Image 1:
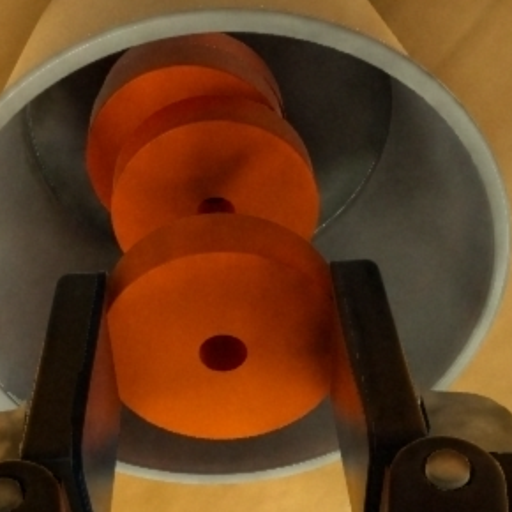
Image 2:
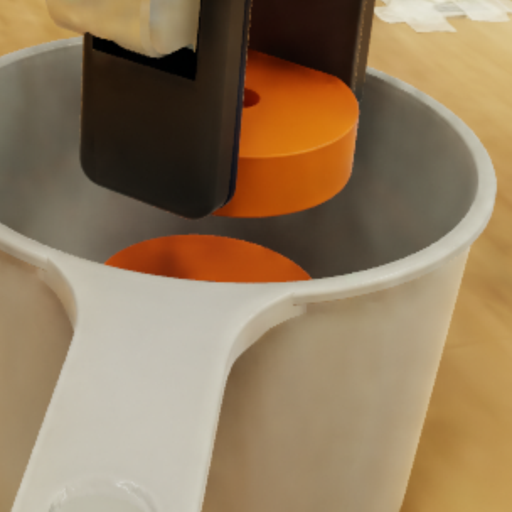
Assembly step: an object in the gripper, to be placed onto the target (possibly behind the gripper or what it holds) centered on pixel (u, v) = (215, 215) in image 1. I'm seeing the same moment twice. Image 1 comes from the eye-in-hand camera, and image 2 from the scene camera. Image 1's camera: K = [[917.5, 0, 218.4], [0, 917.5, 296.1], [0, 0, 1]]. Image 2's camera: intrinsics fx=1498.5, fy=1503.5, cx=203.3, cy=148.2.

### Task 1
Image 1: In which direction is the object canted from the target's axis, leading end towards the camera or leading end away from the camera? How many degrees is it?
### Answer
0°
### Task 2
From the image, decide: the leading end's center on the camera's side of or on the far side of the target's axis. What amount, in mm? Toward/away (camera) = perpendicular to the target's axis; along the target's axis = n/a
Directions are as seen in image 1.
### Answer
Far side, 1.9 mm
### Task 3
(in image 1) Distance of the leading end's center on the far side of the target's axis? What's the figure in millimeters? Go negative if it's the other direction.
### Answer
1.9
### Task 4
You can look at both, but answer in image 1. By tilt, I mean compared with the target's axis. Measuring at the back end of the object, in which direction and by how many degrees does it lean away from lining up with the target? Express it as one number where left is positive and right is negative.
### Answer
+2°
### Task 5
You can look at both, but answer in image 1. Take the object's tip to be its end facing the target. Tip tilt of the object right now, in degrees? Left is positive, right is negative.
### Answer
-2°
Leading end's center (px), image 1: (221, 311)
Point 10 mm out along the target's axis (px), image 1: (218, 247)
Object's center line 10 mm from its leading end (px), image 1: (223, 353)
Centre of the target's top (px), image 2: (208, 291)
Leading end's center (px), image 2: (231, 156)
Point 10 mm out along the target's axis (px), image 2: (213, 236)
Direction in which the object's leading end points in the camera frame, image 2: [-0.07, 0.88, 0.47]
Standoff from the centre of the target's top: 24.6 mm
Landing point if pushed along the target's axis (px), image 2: (217, 295)
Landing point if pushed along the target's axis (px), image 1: (215, 224)
